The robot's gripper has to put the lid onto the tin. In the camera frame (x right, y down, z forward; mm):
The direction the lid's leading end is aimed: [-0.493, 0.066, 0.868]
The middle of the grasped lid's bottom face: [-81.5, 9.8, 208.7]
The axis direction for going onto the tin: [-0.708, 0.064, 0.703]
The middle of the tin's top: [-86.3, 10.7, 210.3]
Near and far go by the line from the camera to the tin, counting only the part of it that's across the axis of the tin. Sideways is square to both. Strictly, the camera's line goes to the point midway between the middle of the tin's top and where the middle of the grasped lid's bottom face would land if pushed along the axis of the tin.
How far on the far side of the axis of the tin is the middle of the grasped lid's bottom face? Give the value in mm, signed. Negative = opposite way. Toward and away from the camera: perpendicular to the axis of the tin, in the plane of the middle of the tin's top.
2.3
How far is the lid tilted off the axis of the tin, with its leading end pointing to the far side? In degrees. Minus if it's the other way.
16
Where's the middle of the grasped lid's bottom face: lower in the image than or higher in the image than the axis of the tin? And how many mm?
0.6 mm higher
